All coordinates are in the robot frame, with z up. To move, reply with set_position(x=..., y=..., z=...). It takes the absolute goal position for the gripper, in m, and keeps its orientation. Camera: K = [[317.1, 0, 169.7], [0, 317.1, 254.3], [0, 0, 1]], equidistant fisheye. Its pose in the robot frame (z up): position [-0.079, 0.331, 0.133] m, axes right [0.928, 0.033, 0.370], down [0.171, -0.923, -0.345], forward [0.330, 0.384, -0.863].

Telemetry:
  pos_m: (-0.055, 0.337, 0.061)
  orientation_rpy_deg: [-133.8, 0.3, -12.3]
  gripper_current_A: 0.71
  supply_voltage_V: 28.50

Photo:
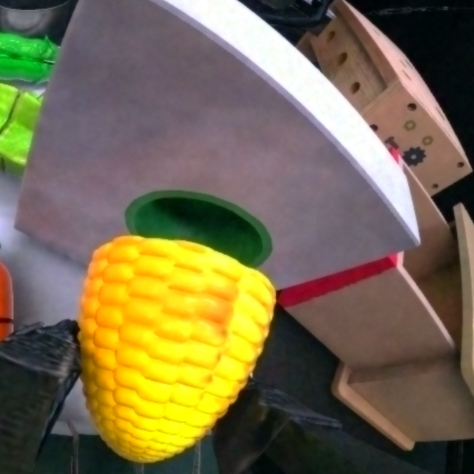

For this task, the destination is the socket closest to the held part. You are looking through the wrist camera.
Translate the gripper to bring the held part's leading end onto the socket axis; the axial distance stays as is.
set_position(x=-0.048, y=0.335, z=0.040)
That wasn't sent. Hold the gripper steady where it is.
set_position(x=-0.055, y=0.337, z=0.061)
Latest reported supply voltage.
28.50 V
